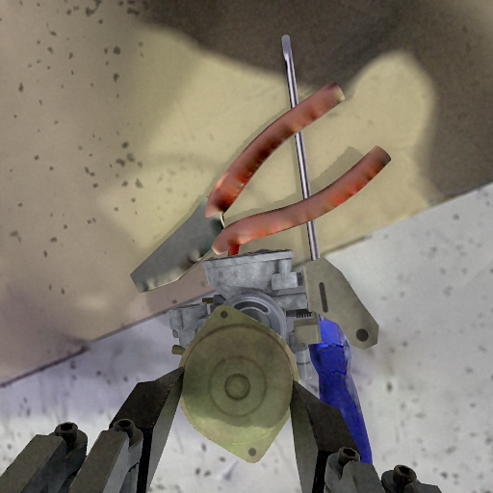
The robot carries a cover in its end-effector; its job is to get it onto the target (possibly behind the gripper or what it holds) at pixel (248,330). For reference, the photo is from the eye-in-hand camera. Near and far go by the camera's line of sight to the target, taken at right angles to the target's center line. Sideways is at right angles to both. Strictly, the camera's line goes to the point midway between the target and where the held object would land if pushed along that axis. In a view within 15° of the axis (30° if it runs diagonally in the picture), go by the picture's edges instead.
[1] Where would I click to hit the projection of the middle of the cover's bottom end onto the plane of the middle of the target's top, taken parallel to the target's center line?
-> [244, 364]

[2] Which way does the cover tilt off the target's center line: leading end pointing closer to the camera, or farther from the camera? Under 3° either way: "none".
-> Farther

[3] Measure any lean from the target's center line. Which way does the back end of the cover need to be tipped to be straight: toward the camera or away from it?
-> The back end needs to be tipped away from the camera.

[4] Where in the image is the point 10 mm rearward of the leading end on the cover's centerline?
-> [237, 385]

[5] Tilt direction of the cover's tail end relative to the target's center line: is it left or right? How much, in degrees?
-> 2.8° right

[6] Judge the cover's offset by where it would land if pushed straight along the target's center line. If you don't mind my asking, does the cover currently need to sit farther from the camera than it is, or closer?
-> closer

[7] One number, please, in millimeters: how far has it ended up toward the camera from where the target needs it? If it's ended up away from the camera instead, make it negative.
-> -16.3 mm

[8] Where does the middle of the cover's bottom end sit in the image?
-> [237, 380]

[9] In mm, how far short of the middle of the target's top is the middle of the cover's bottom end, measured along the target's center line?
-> Hard to tell from nearly end-on: roughly 8 to 27 mm. A side view would settle it.

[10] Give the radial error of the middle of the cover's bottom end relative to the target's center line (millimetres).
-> 17.0
